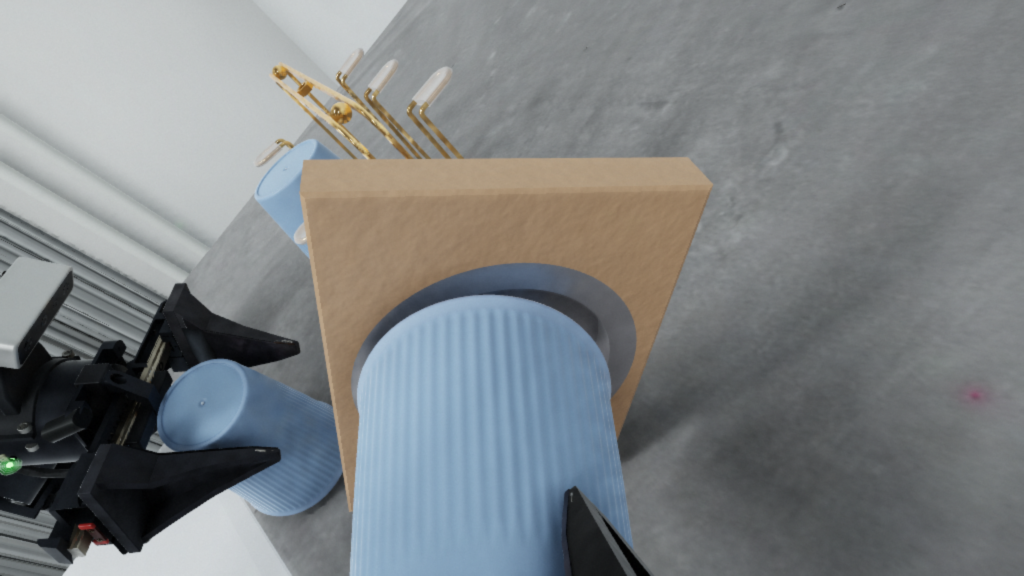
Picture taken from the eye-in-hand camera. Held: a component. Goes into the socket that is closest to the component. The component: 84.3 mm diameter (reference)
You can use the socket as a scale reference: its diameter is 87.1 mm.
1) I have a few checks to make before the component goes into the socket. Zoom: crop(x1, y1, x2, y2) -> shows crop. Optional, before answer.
crop(230, 46, 760, 576)
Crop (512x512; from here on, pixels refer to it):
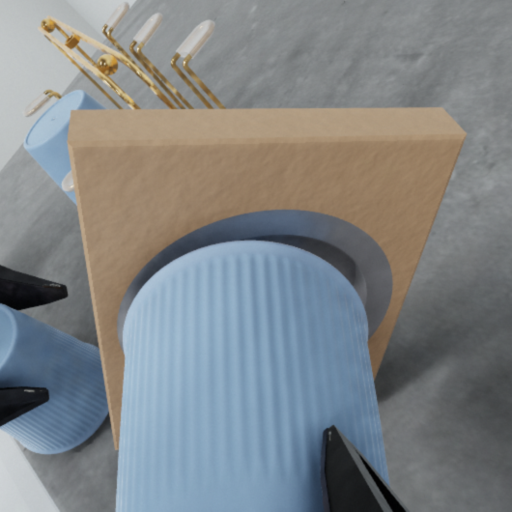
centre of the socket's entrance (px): (260, 319)
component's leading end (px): (247, 342)
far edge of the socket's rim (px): (274, 380)
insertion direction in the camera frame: [-0.21, -0.64, 0.74]
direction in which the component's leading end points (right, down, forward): [-0.07, -0.51, 0.86]
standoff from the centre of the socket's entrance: 20 mm
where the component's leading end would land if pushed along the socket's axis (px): (237, 300)
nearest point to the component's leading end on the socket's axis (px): (271, 360)
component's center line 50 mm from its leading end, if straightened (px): (279, 482)
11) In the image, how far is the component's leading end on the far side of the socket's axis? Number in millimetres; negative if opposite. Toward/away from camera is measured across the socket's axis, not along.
-14
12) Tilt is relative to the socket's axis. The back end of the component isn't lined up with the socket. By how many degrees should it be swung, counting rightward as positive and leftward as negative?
+6°
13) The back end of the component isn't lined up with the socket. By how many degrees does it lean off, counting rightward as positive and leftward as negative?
-6°
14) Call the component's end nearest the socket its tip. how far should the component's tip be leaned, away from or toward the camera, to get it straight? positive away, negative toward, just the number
-11°
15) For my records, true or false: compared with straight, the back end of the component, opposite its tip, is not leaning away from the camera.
True
